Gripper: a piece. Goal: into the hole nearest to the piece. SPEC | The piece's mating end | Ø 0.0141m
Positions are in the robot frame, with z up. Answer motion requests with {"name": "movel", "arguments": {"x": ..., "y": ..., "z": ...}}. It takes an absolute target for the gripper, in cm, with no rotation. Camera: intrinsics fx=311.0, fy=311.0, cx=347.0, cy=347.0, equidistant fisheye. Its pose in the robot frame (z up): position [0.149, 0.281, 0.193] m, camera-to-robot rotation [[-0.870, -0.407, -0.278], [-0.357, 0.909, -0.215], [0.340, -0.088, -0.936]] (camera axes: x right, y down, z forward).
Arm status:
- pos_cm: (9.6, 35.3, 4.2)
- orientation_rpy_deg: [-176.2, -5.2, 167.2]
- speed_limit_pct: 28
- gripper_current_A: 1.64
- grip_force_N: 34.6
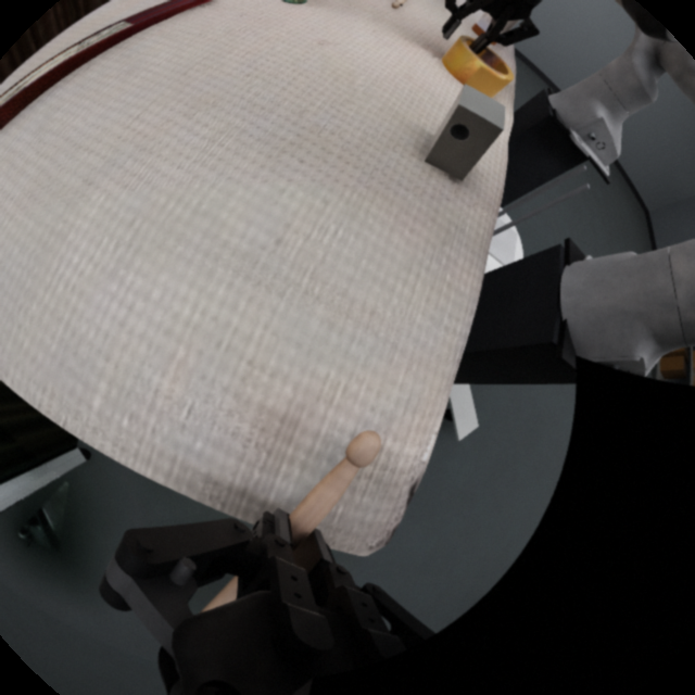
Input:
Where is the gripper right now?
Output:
(9.6, 35.3, 4.2)
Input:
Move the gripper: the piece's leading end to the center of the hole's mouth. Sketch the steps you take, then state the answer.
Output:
Now at (9.6, 35.3, 4.2)
Move by (0.4, -23.7, -0.9)
x: 9.6 + 0.4 = 10.0
y: 35.3 - 23.7 = 11.6
z: 4.2 - 0.9 = 3.3
Final answer: {"name": "movel", "arguments": {"x": 10.0, "y": 11.6, "z": 3.3}}
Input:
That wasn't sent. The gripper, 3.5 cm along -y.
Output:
{"name": "movel", "arguments": {"x": 9.6, "y": 31.8, "z": 4.2}}
